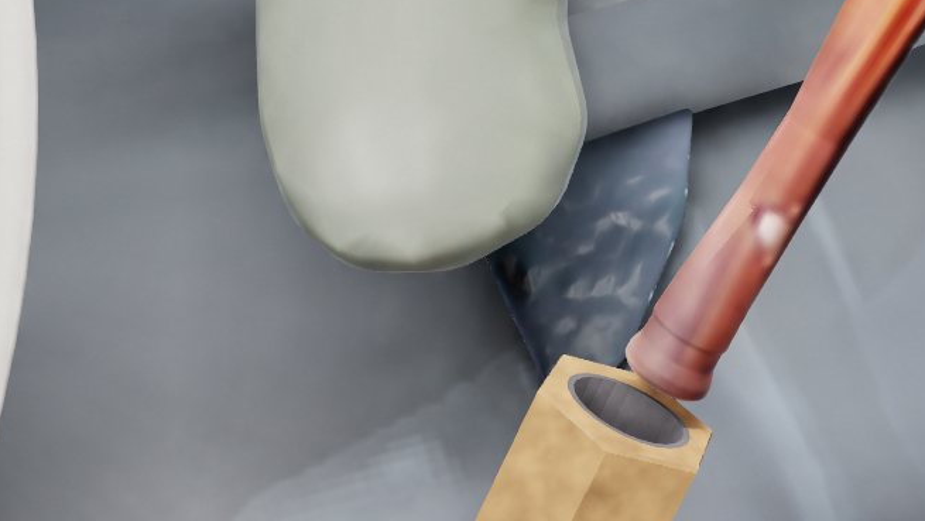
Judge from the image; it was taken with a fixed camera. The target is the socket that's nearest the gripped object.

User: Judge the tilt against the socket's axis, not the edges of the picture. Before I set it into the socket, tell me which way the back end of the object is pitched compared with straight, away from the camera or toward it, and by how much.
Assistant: Toward the camera by 4°
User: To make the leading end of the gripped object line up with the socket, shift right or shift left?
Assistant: left
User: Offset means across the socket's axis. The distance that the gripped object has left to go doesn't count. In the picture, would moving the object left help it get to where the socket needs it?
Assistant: Yes
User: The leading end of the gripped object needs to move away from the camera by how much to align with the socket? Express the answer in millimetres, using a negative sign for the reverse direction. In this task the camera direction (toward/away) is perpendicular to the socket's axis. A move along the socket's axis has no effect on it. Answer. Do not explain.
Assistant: -4
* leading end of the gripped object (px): (660, 380)
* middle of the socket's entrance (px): (628, 409)
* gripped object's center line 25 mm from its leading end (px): (758, 219)
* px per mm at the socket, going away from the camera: 3.3
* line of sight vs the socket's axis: 66 degrees
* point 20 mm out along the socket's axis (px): (698, 272)
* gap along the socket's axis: 4 mm
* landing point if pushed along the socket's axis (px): (648, 404)
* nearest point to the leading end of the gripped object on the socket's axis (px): (640, 385)
